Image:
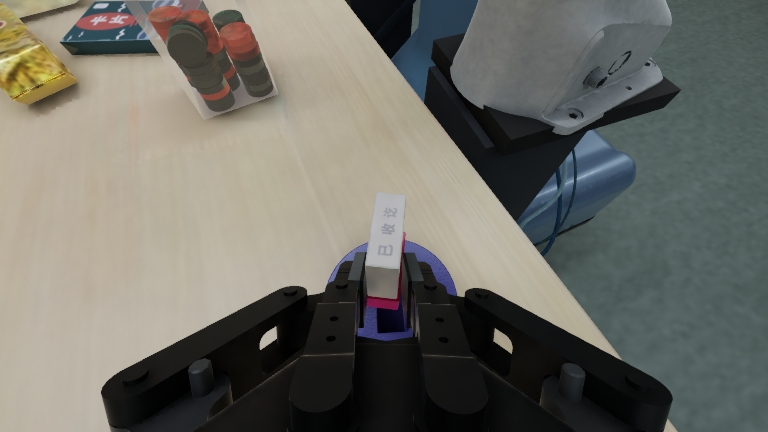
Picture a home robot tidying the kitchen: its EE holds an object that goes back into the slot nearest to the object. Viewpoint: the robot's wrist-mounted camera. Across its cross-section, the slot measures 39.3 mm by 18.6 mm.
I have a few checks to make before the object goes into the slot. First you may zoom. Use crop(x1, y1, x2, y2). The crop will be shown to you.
crop(250, 180, 470, 400)
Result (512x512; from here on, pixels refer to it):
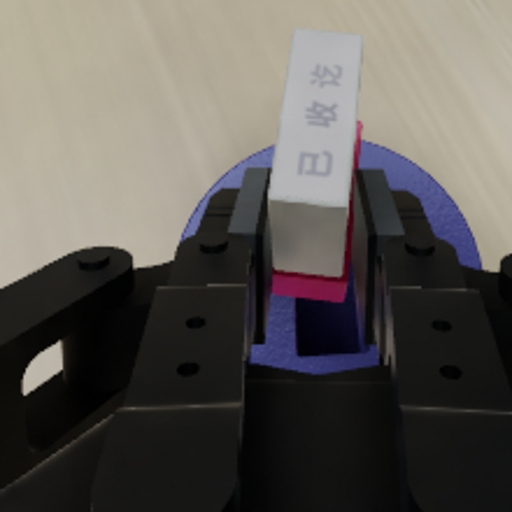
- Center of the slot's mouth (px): [327, 276]
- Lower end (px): [316, 221]
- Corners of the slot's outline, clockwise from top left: [289, 207], [356, 203], [370, 352], [296, 357]
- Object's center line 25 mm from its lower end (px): [316, 188]
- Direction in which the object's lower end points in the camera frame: [0.00, 0.47, 0.89]

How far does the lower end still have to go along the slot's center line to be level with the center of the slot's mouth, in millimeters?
Can't tell exactly when looking along the axis: about 2 to 22 mm. A side view would settle it.
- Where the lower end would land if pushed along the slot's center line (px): [315, 239]

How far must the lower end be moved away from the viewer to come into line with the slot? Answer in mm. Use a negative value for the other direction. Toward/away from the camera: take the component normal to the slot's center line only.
-10

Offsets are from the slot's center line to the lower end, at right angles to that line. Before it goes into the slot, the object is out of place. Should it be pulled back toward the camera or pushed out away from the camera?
Pulled back

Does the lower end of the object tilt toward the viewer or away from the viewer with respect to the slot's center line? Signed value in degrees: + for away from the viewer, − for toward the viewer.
2.1

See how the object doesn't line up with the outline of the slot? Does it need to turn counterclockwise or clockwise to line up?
counterclockwise

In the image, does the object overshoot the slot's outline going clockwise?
Yes.

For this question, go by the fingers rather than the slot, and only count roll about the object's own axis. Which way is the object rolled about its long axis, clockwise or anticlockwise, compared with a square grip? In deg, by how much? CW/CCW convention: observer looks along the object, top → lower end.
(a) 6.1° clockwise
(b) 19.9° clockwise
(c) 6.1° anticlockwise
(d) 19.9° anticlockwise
a
